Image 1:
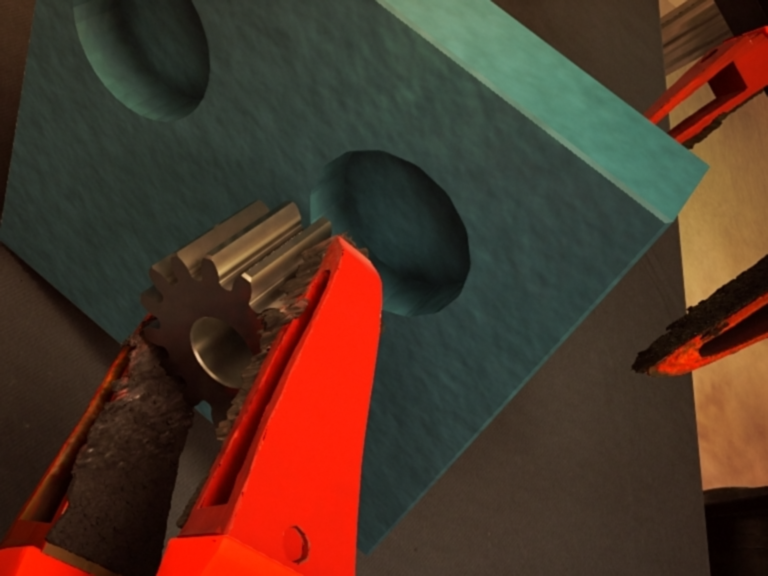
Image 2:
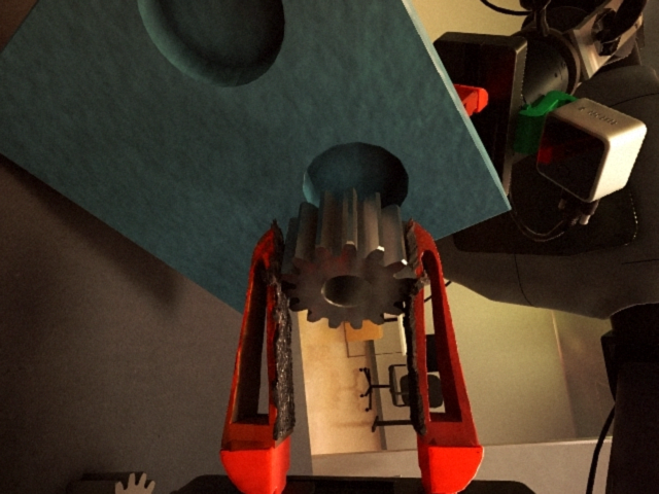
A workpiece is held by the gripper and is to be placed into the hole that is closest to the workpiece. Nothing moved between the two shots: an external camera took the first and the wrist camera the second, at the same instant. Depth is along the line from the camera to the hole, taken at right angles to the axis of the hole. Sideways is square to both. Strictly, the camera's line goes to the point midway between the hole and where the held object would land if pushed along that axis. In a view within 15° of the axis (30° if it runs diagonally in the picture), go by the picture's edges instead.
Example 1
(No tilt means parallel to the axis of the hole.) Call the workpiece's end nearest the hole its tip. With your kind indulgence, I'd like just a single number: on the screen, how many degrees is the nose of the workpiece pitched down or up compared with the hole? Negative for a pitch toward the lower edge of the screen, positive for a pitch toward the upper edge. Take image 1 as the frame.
-2°
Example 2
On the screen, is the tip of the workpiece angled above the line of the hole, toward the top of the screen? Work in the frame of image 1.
No
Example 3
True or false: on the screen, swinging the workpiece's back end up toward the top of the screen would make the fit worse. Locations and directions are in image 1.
True
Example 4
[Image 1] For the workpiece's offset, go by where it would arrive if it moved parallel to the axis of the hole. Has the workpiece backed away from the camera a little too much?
Yes
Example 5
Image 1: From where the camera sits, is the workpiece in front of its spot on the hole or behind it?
behind
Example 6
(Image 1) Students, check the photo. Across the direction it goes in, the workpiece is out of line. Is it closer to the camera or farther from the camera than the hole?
Farther
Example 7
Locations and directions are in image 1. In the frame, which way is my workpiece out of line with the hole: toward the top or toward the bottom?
top
